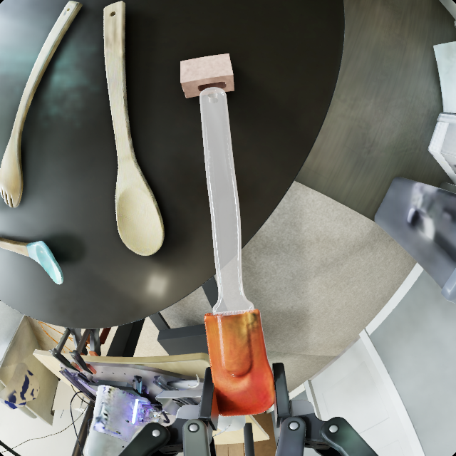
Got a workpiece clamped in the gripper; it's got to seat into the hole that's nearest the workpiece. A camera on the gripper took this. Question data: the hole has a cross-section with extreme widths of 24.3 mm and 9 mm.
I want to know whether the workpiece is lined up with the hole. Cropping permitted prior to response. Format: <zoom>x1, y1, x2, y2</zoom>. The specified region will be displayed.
<zoom>160, 70, 260, 170</zoom>
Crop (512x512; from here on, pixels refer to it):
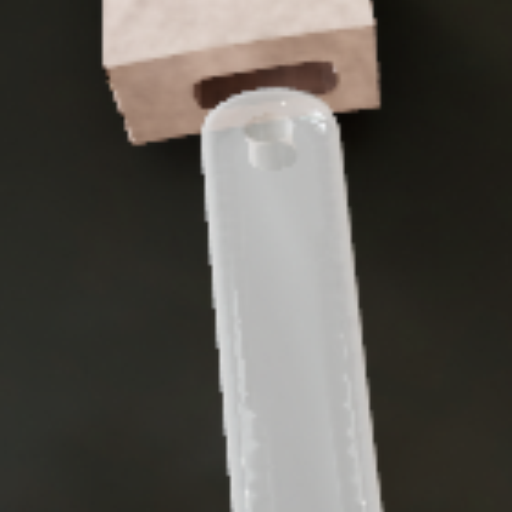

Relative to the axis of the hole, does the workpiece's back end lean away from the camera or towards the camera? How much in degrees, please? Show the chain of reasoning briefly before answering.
If it were straight, the workpiece would be seen about 47° from end-on
It's seen about 38° from end-on
Its back end leans 47 - 38 = 9° towards the camera, so its leading end points away from the camera
Final answer: Towards, 9 degrees

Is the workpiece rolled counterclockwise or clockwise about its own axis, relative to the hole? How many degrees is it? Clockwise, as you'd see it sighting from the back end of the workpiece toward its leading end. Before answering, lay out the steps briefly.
Across its leading end, its midline runs from (231, 101) to (300, 94)
Matched to the hole, that would run from (232, 103) to (300, 92)
So it's rolled about 3° clockwise
Final answer: Clockwise, 3 degrees

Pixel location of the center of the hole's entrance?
(266, 85)

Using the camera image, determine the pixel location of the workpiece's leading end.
(266, 97)

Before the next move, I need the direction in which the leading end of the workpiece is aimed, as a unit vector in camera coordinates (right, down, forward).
[-0.11, -0.96, 0.26]

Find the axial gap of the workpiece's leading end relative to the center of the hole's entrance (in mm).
2.9 mm

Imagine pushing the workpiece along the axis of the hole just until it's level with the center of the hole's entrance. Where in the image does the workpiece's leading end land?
(264, 86)
